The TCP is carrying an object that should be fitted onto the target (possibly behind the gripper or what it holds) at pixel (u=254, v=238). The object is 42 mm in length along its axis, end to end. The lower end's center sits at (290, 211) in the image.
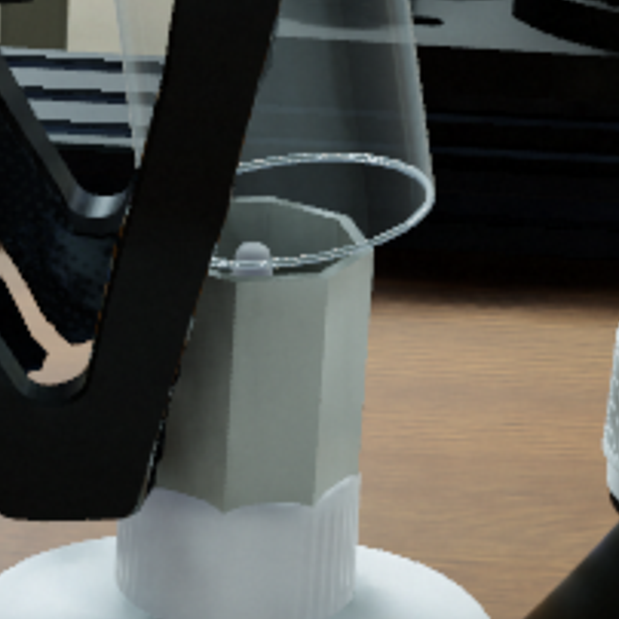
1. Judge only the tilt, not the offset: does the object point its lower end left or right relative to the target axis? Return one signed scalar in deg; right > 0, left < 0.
10.4

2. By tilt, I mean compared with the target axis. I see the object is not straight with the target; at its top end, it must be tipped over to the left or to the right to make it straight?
It must be tipped to the right.

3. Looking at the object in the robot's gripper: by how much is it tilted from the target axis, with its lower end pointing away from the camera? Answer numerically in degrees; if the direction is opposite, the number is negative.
0.4

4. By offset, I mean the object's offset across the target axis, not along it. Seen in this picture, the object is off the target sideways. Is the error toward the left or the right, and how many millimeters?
Toward the right, 3.6 mm

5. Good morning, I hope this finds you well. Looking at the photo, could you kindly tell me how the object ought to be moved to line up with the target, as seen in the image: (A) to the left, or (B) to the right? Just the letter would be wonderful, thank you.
A

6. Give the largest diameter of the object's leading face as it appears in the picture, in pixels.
290

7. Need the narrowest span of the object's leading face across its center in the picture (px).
104

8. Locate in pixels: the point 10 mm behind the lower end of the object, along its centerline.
(278, 123)

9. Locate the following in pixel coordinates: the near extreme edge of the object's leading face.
(287, 266)

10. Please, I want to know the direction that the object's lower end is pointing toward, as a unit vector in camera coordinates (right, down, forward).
[0.12, 0.92, 0.37]

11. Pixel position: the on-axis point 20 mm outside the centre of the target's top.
(264, 60)

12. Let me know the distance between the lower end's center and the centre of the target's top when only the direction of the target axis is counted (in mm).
3.5

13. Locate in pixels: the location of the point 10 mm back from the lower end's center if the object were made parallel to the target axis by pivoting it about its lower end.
(295, 123)

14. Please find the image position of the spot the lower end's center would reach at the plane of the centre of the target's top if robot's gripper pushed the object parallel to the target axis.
(288, 242)
